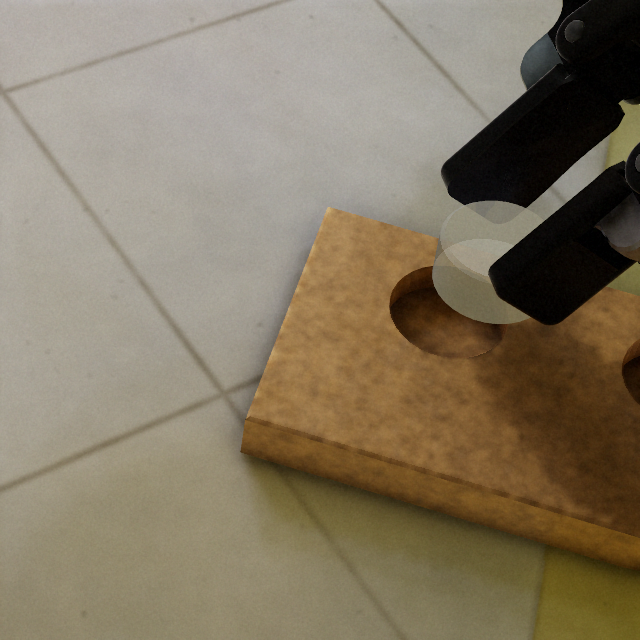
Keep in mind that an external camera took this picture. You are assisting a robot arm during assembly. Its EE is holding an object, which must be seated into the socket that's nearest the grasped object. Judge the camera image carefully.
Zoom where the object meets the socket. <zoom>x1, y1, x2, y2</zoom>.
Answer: <zoom>350, 140, 640, 430</zoom>
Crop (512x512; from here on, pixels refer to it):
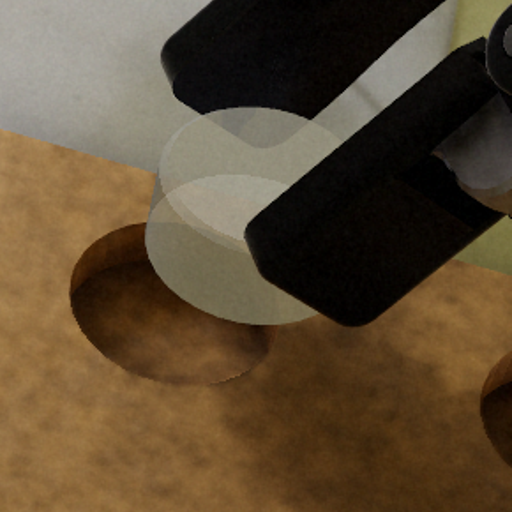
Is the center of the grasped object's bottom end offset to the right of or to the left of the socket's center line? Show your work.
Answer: Leading end at [249, 248], socket at [174, 301]
Gap along the axis ≈ 9.5 mm
Pushed straight in, it lands at [235, 295]
Its miss has a component of 56.4 px to the right
Scale that way ≈ 7.72 px/mm
Offset = 56.4 / 7.72 = 7.3 mm
Answer: right
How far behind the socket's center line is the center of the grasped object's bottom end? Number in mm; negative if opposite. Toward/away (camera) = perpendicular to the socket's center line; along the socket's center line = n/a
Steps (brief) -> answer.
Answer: Leading end at [249, 248], socket at [174, 301]
Gap along the axis ≈ 9.5 mm
Pushed straight in, it lands at [235, 295]
Its miss has a component of 22.3 px away from the viewer
Scale that way ≈ 5.74 px/mm
Offset = 22.3 / 5.74 = 3.9 mm
Answer: 3.9
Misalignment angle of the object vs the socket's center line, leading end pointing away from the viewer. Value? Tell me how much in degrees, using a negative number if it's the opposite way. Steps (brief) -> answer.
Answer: If it were straight, the object would be seen about 43° from end-on
It's seen about 46° from end-on
Its tail end leans 46 - 43 = 3° away from the viewer, so its leading end points toward the viewer
Answer: -3
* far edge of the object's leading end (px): [268, 178]
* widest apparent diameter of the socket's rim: 214 px
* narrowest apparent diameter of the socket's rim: 159 px
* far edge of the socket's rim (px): [196, 226]
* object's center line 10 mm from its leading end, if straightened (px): [264, 196]
